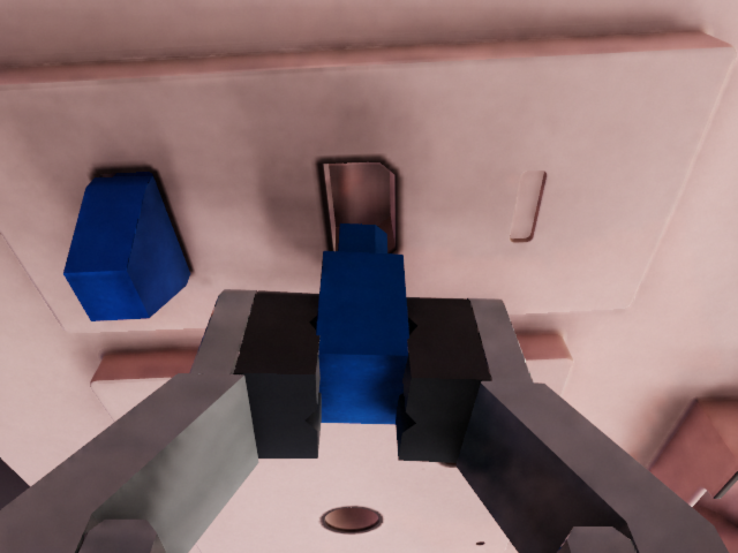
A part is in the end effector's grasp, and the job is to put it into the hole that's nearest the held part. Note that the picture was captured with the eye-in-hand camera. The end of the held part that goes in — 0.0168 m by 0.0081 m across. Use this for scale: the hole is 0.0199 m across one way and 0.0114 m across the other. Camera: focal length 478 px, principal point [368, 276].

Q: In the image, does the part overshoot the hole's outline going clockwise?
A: Yes.
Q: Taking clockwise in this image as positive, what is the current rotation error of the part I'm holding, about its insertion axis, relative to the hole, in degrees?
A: +5°
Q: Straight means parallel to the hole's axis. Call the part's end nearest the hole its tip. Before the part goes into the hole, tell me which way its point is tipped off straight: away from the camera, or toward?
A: Toward
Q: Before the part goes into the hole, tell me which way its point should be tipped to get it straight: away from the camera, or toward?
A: Away
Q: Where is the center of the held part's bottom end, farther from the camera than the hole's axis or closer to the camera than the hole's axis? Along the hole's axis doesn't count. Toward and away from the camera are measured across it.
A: farther
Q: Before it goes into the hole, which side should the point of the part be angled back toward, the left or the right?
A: It should be angled back toward the left.
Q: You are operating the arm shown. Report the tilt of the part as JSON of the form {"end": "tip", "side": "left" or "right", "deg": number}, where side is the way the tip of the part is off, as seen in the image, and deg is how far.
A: {"end": "tip", "side": "right", "deg": 2}
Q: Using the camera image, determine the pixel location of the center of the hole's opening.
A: [362, 216]
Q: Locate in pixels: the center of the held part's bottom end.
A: [362, 258]
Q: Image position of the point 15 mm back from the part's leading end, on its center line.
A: [361, 330]
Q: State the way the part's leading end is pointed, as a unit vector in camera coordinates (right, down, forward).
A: [0.01, -0.77, 0.64]
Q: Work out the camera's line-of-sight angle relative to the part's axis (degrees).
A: 48
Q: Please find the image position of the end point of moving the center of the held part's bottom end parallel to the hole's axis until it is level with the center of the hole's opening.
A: [362, 247]
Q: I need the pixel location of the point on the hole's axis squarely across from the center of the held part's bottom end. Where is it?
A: [362, 226]
